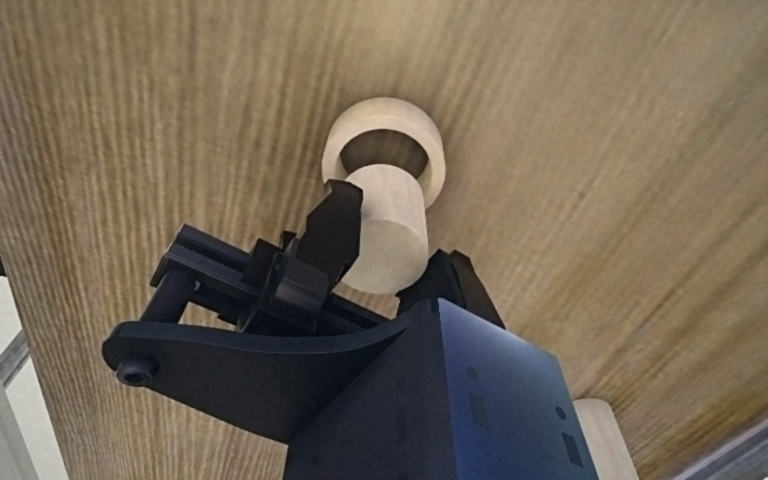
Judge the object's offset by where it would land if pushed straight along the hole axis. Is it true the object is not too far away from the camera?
No
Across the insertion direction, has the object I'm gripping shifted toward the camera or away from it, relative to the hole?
It has shifted away from the camera.
